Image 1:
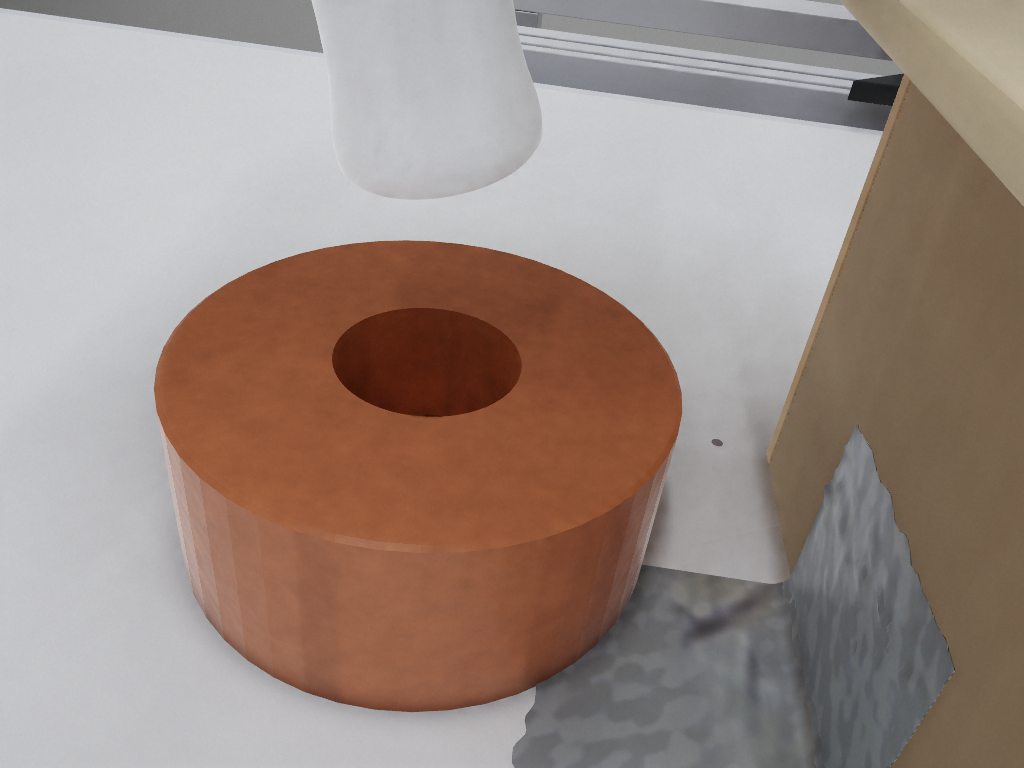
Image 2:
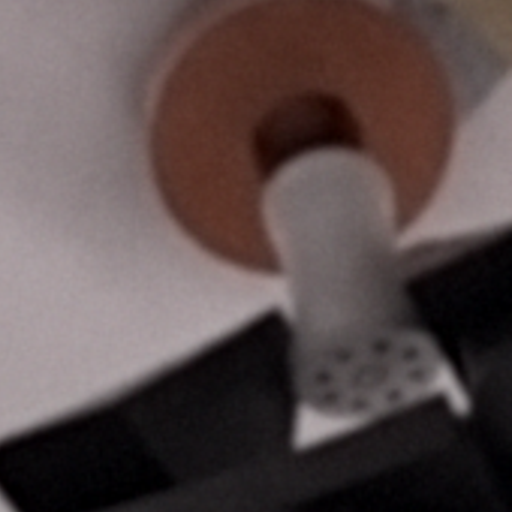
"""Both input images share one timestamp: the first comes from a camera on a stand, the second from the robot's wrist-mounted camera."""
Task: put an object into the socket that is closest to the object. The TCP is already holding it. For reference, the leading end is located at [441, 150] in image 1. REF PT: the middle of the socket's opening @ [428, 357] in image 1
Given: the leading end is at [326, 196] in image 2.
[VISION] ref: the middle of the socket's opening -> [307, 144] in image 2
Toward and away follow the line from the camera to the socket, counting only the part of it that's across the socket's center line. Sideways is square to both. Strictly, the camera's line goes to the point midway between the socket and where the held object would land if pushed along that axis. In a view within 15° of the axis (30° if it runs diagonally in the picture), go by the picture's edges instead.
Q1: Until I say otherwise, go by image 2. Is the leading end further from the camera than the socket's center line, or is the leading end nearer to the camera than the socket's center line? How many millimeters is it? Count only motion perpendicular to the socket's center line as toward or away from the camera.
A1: nearer, 2.7 mm
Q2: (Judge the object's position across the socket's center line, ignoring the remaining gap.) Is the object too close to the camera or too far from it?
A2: Too close
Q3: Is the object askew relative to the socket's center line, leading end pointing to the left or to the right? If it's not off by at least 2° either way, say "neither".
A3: right
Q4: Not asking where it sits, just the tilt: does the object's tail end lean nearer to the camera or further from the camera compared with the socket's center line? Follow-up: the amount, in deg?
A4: further, 11.7°
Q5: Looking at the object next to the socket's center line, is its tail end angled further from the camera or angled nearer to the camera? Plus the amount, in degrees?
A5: further, 11.7°
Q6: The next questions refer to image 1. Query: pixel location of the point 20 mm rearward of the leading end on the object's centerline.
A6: [415, 12]
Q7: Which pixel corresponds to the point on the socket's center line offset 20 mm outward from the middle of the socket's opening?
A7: [433, 252]
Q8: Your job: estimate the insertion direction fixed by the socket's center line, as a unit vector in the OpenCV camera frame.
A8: [-0.10, 0.80, 0.59]
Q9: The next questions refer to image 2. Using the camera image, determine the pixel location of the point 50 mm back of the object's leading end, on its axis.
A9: [364, 357]
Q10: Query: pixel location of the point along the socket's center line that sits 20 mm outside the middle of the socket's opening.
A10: [322, 176]
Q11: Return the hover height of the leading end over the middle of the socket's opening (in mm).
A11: 35.3 mm
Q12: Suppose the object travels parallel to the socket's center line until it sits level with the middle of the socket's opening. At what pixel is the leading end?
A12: [299, 138]
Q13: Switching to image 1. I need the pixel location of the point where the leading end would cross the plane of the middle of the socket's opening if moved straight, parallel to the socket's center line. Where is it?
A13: [431, 347]
